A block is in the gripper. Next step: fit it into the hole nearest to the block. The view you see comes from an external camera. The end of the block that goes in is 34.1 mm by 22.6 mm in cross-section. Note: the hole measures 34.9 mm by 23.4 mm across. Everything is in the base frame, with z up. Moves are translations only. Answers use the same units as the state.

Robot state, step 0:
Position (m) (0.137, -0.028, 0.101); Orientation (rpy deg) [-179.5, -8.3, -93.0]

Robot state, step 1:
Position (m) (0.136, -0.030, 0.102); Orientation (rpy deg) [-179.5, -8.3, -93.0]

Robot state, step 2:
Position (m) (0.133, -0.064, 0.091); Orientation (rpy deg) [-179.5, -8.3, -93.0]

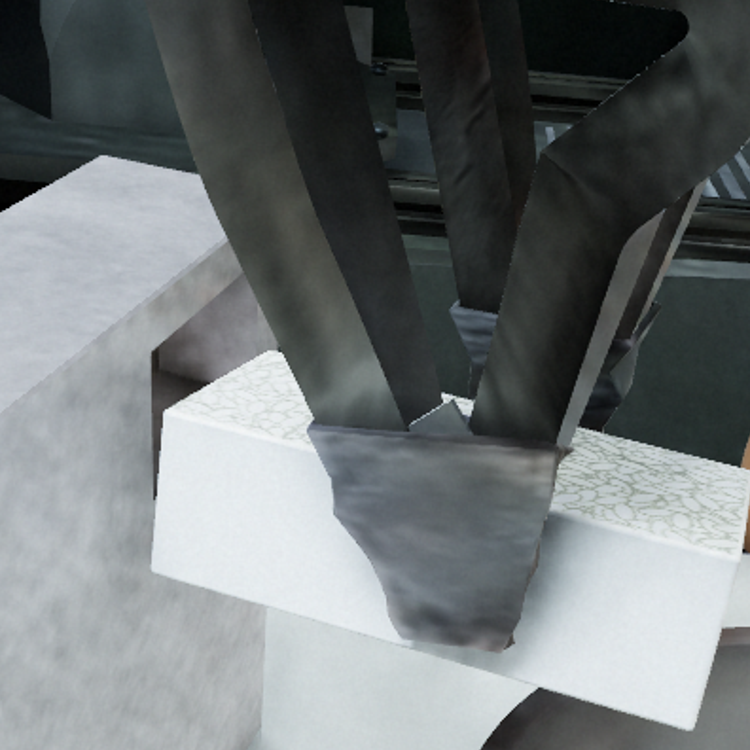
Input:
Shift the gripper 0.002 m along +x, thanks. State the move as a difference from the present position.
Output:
(0.002, 0.000, 0.000)
